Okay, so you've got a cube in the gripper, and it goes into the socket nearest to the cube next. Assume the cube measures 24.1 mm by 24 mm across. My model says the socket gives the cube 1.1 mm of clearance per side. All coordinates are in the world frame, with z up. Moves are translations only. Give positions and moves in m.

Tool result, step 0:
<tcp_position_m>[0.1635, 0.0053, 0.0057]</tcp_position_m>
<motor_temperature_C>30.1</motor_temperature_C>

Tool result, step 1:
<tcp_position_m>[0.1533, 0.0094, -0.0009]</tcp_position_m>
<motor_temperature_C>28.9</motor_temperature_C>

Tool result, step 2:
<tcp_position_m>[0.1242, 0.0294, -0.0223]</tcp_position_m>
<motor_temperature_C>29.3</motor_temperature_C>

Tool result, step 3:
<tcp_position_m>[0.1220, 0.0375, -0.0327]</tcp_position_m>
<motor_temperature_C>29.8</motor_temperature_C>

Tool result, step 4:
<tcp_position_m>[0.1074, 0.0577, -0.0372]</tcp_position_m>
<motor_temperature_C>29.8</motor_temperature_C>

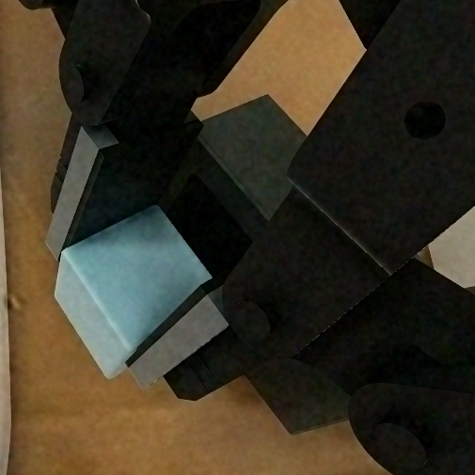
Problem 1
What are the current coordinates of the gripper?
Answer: [0.1074, 0.0577, -0.0372]

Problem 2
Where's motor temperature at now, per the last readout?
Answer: 29.8 C

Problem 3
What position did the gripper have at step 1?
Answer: [0.1533, 0.0094, -0.0009]
